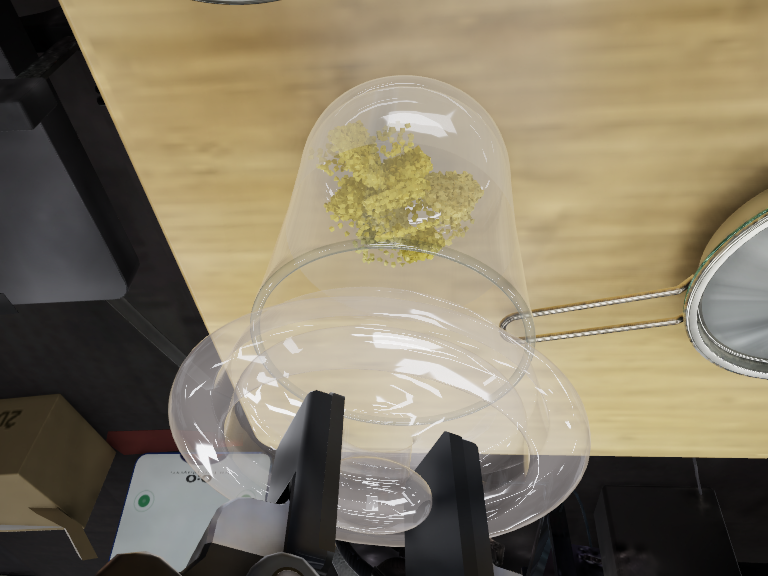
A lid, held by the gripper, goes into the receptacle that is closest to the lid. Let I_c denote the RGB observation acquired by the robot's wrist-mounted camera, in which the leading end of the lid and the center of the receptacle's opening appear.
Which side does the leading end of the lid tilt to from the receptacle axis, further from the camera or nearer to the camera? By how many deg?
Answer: 0°

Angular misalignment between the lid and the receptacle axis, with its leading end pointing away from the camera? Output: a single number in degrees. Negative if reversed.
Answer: 0

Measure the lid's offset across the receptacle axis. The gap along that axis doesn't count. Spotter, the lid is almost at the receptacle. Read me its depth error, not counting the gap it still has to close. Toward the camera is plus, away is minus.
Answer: +28.1 mm

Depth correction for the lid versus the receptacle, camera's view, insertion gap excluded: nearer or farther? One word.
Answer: farther

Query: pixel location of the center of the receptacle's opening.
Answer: (390, 349)

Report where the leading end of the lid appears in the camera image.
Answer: (382, 392)

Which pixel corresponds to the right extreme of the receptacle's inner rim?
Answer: (524, 360)

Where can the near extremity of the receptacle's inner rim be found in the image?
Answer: (399, 250)

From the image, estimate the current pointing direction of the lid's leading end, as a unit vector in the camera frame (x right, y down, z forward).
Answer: [0.09, -0.71, 0.70]

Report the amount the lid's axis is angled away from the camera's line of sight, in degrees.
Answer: 55°

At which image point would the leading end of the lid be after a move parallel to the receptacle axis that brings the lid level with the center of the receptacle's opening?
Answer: (391, 283)

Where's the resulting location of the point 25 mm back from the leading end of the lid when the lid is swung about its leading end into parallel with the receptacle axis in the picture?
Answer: (373, 493)

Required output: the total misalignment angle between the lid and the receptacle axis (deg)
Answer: 1°
